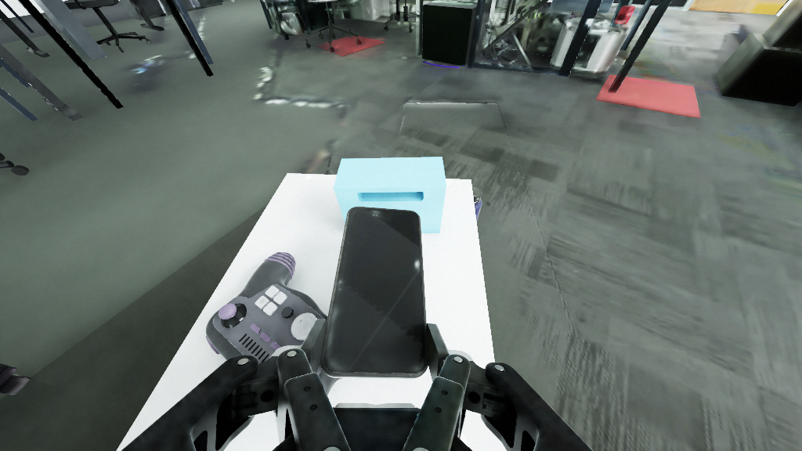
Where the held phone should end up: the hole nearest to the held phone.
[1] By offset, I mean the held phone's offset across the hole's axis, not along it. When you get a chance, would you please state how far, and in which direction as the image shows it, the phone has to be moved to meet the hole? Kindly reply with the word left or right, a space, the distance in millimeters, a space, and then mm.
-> right 5.2 mm
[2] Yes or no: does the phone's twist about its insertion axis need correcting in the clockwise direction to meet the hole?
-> No
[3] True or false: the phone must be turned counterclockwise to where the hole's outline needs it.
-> True
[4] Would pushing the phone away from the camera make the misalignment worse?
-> No
